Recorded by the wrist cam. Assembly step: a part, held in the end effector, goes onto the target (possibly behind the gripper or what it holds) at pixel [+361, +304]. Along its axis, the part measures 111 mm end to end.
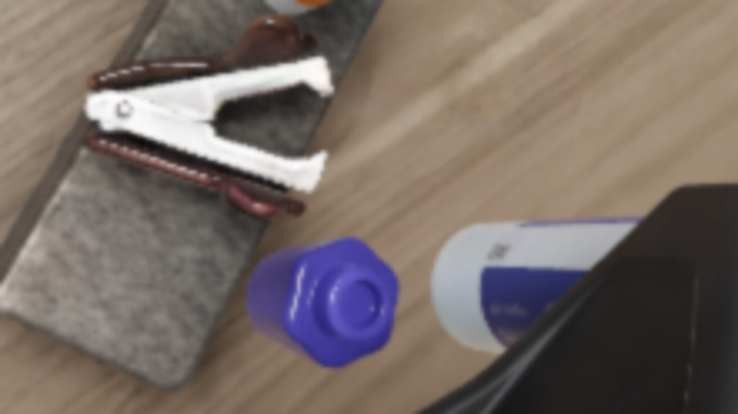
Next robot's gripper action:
Swing the part's tail end 5 deg farther from the camera, pivoting on its leading end. Shift the part 4.1 mm down in the image and 12.7 mm closer to the camera. Then push it straight on.
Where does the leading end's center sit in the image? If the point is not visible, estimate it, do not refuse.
(486, 285)
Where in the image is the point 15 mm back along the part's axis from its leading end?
(536, 289)
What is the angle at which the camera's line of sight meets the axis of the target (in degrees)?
25 deg
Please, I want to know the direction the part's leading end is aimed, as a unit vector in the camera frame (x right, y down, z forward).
[-0.41, 0.18, 0.89]
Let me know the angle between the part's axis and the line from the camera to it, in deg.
26 deg
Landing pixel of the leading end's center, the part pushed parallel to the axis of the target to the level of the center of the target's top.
(440, 282)
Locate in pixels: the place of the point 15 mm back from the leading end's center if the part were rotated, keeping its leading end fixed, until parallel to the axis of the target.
(545, 289)
